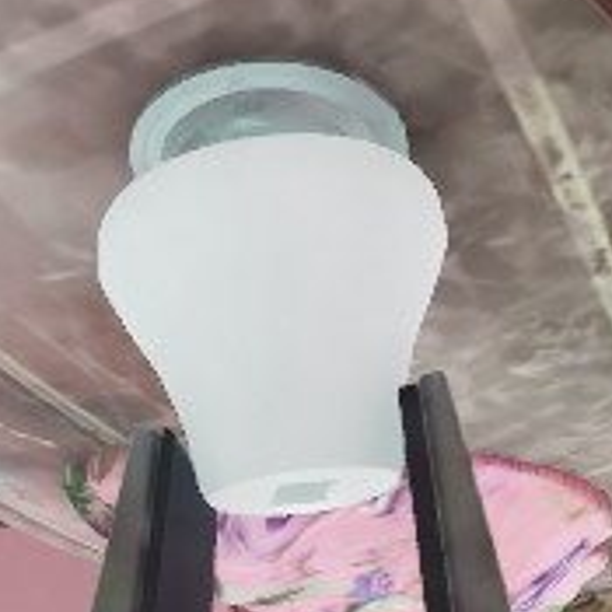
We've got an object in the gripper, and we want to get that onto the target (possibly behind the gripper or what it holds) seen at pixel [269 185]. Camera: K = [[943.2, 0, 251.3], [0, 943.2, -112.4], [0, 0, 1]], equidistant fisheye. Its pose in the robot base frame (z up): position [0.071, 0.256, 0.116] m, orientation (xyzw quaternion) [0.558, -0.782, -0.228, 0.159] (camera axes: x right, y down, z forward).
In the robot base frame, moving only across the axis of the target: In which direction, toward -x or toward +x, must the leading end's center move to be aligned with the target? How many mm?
0.0 mm
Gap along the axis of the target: 9.9 mm
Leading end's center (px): (269, 229)
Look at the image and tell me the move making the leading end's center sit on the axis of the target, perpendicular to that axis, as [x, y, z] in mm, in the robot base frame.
[0.0, 0.0, 0.0]
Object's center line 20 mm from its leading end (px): (283, 334)
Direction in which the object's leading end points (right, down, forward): [-0.10, -0.63, 0.77]
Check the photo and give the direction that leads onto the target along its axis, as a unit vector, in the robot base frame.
[0.00, 0.00, -1.00]
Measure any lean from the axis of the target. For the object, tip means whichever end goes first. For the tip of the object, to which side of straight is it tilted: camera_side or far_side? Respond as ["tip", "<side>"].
["tip", "camera_side"]
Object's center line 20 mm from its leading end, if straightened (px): (270, 328)
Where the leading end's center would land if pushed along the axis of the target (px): (269, 185)
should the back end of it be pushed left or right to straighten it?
left
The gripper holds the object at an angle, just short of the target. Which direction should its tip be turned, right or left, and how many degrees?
Right, 6 degrees
